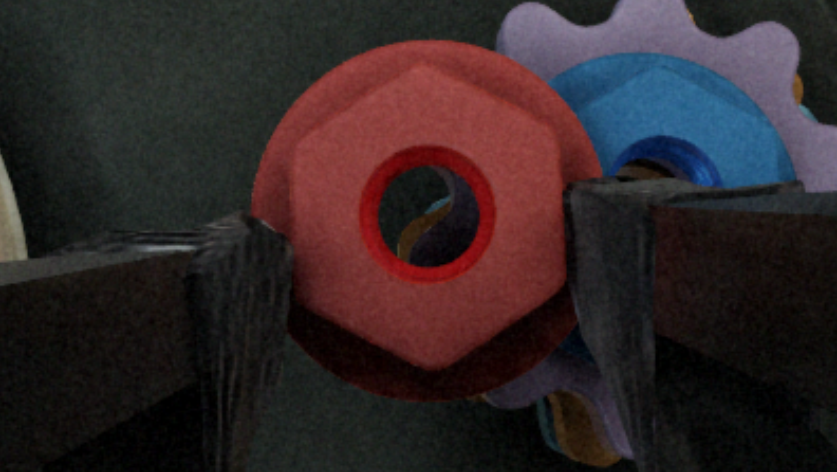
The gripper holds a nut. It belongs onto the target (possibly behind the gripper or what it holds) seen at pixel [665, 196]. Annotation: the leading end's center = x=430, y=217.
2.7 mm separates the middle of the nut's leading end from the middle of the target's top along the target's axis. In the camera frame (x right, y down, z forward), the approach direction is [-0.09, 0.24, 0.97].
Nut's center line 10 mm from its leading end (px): x=428, y=215
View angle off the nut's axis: 2°

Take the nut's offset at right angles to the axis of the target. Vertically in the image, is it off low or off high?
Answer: Low

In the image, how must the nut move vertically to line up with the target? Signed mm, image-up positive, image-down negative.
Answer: +3 mm
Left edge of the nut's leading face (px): x=252, y=216

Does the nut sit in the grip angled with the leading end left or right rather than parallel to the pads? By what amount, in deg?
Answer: 0°

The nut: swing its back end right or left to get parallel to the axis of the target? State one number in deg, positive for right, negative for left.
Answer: 3

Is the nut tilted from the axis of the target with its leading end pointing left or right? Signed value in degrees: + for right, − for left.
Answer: 3

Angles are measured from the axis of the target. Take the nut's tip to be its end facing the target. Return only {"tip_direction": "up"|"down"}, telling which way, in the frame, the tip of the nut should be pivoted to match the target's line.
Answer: {"tip_direction": "down"}
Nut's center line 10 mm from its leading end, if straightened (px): x=434, y=207
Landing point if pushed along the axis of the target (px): x=428, y=220
